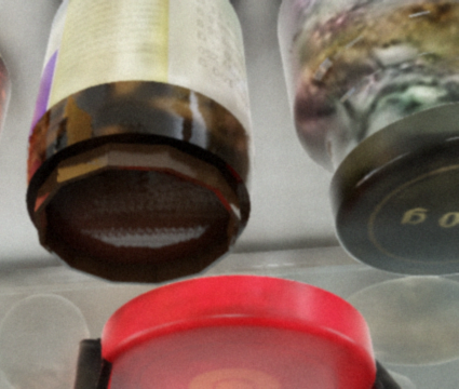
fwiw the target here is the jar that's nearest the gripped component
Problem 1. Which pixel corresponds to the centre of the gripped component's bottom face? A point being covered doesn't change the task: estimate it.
x=231, y=344
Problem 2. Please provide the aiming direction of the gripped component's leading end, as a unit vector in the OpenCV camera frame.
[0.06, -0.77, 0.64]
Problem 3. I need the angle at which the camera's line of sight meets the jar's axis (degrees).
54°
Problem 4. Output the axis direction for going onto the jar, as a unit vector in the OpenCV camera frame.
[0.06, -0.77, 0.63]
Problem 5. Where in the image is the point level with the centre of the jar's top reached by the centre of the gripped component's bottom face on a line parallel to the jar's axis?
x=224, y=237
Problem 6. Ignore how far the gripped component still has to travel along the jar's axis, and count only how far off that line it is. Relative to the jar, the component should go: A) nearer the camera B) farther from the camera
A
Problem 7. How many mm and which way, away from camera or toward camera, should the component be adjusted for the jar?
2.3 mm toward the camera.
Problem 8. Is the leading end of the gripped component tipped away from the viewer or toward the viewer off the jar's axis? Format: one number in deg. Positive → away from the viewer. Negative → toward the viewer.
1
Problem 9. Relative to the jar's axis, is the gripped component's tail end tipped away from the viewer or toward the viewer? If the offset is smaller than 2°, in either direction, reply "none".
none
